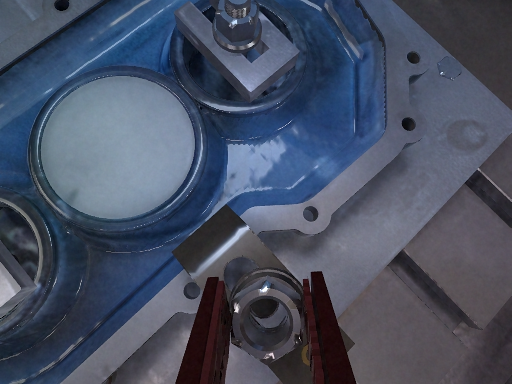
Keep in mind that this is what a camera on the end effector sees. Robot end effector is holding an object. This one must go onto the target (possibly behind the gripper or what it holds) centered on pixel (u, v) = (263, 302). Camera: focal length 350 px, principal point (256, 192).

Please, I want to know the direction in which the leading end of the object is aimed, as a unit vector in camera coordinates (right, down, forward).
[0.07, 0.13, 0.99]
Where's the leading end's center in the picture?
(268, 307)
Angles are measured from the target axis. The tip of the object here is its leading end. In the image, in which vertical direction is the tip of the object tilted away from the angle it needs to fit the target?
Up
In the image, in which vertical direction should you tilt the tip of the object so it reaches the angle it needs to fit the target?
Down
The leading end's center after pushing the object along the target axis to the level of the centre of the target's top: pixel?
(264, 302)
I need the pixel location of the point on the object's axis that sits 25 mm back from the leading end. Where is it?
(266, 323)
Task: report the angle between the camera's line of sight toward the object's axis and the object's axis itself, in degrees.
11°
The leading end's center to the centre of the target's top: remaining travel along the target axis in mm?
Unclear when looking along the axis: about 14 to 32 mm. A look from the side would help.
